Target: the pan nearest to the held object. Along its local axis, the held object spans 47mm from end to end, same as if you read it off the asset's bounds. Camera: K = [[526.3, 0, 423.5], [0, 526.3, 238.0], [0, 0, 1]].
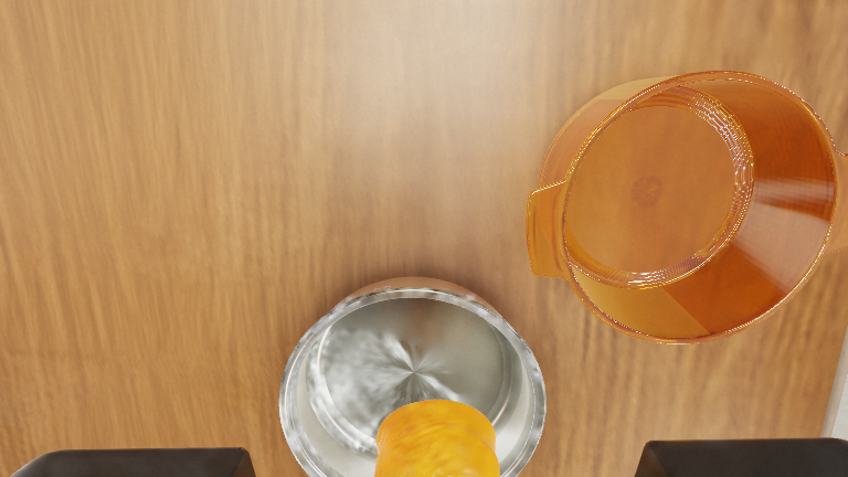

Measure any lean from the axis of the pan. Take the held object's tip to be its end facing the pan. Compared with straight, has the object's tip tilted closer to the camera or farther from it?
Closer to the camera.

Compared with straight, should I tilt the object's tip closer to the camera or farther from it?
Farther from the camera.

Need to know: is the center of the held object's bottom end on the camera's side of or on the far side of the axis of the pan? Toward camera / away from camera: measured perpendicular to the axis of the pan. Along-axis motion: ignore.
Camera's side

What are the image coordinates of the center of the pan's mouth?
[412, 412]

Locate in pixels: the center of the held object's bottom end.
[435, 438]

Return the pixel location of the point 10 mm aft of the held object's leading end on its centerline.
[436, 466]

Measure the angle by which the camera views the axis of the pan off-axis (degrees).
35 degrees

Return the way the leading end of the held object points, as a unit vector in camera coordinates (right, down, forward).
[0.00, -0.52, 0.85]

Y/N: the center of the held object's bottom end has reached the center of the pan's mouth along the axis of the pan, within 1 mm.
No

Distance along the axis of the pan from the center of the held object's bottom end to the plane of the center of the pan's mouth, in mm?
21 mm

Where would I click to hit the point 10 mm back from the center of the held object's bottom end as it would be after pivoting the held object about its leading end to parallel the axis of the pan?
[436, 460]

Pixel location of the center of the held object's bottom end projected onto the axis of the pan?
[411, 453]

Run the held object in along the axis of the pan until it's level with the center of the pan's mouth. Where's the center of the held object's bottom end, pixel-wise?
[434, 399]
